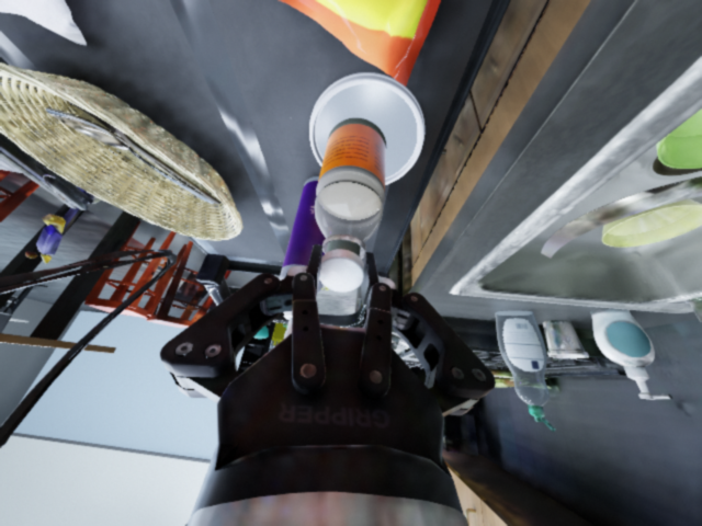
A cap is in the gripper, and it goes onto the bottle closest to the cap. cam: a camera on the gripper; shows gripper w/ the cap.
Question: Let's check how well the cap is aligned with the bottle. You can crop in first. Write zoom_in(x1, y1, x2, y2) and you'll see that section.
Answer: zoom_in(280, 220, 390, 330)
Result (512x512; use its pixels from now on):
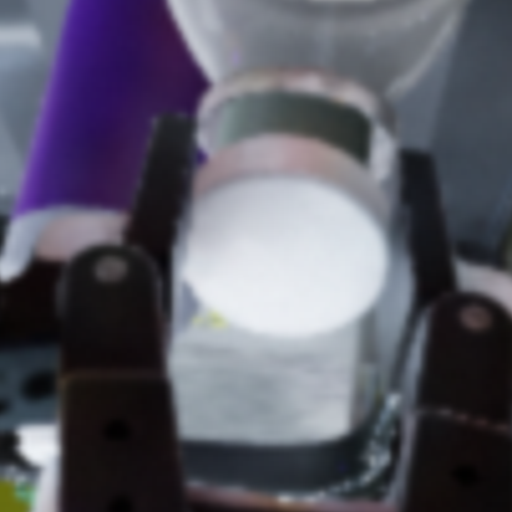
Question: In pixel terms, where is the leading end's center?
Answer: [286, 222]
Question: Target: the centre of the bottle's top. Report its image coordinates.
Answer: [299, 147]
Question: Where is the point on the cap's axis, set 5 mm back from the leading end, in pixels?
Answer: [284, 243]
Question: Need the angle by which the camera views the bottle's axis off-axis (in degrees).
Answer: 60 degrees
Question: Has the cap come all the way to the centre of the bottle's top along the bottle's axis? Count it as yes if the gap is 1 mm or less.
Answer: no
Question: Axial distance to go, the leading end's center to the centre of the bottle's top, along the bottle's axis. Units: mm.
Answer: 14 mm
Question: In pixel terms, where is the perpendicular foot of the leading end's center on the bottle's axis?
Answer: [289, 223]
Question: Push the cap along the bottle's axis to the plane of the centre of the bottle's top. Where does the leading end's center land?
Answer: [296, 146]
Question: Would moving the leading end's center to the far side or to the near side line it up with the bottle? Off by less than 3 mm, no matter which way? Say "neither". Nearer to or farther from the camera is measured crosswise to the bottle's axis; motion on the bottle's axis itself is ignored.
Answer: neither
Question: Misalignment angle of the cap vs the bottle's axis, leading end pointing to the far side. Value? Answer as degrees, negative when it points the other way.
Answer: 23
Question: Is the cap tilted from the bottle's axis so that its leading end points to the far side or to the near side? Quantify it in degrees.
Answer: far side, 23 degrees
